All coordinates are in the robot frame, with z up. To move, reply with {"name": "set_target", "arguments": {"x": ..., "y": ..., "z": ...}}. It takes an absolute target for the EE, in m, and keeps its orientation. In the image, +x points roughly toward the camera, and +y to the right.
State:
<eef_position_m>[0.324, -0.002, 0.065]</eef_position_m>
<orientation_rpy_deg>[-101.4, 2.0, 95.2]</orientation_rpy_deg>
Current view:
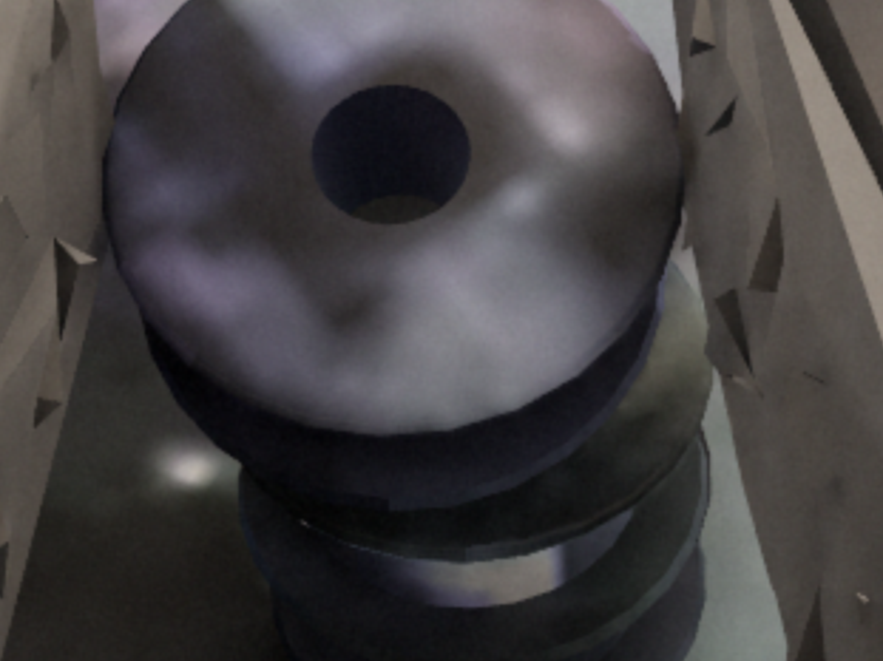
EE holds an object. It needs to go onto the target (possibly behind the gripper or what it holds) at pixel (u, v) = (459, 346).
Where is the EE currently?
[0.324, -0.002, 0.065]
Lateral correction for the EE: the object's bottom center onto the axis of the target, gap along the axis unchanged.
{"name": "set_target", "arguments": {"x": 0.323, "y": 0.000, "z": 0.065}}
